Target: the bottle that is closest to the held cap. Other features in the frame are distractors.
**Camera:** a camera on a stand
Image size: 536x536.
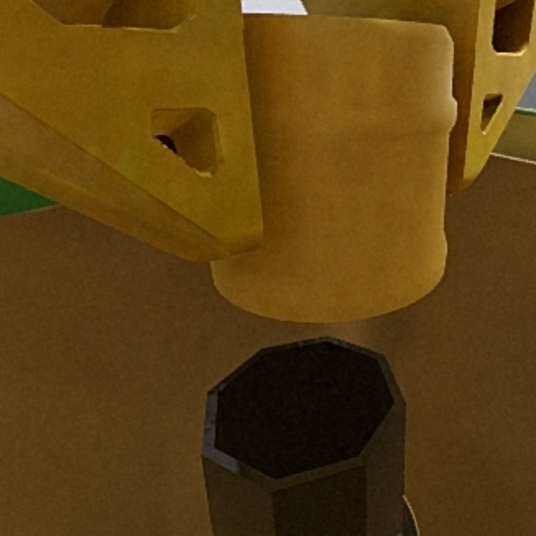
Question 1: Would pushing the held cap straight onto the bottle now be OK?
Not yet. Shift the held cap 4.7 mm left and 8.9 mm closer to the camera. Then slide it straight on.
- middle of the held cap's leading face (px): (333, 258)
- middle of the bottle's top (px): (305, 396)
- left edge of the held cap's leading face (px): (214, 265)
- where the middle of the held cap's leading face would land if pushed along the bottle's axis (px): (336, 351)
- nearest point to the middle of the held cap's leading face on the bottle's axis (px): (300, 292)
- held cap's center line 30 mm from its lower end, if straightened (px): (329, 52)
